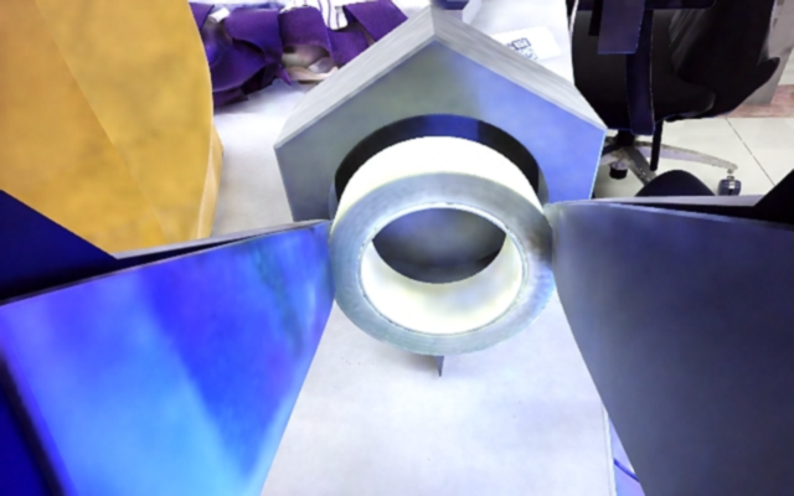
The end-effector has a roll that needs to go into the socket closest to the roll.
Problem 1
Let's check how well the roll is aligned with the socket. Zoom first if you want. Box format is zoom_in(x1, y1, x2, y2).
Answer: zoom_in(200, 0, 580, 380)
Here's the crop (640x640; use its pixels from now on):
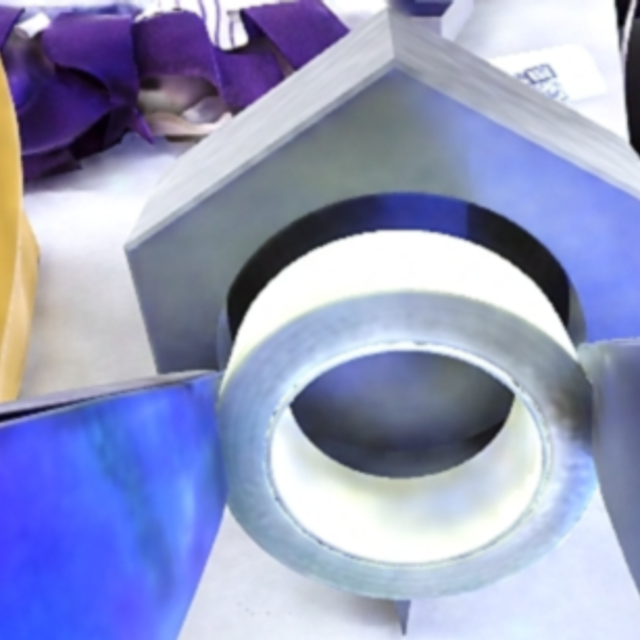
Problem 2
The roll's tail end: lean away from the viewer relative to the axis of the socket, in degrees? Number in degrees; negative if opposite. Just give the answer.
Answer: -5
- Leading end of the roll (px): x=399, y=388
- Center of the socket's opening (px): x=400, y=366
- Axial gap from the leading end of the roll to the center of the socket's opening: 4.2 mm
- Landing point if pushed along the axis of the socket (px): x=398, y=370
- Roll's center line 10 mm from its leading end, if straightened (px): x=403, y=436
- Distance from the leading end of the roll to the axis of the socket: 0.7 mm
